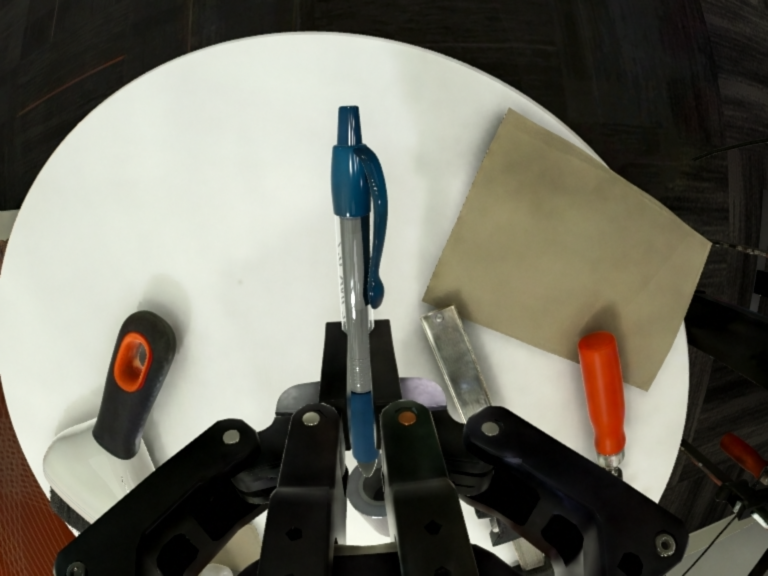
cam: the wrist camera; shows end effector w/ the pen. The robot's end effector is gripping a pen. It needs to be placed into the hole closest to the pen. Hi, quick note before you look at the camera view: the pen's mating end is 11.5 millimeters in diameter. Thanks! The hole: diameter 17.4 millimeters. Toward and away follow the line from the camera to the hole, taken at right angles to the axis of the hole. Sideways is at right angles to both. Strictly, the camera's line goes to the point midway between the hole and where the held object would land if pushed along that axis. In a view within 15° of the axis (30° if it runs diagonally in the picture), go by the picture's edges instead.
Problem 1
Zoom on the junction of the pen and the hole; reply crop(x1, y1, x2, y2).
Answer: crop(310, 410, 440, 540)
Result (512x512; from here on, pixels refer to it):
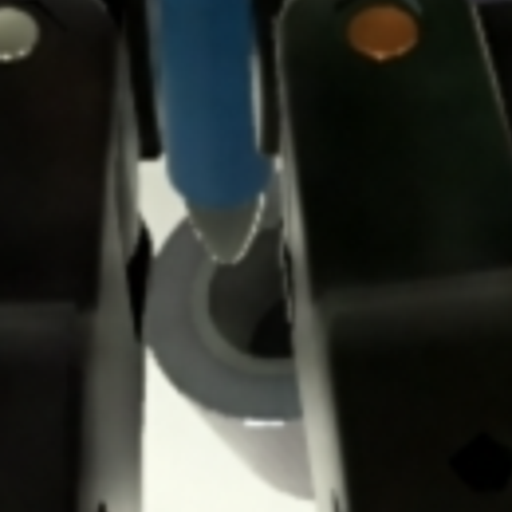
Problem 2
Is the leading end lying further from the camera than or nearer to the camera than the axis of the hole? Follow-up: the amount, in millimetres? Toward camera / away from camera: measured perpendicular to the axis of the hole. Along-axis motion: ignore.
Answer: 4 mm further
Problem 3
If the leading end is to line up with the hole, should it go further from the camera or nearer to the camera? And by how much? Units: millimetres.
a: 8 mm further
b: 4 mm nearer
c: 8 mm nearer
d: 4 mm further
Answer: b
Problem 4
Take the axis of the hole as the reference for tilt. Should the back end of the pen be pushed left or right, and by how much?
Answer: Left, 15.7°
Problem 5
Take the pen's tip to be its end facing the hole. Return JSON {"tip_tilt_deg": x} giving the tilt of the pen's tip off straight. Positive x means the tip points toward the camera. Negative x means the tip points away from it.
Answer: {"tip_tilt_deg": 1.8}
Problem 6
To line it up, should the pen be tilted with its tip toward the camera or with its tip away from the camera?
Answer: Tilt it 1.8° with its tip away from the camera.
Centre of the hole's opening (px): (280, 291)
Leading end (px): (226, 249)
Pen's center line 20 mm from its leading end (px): (219, 141)
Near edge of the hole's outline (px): (317, 347)
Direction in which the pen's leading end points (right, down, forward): [0.01, 0.89, 0.46]
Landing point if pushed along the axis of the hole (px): (245, 278)
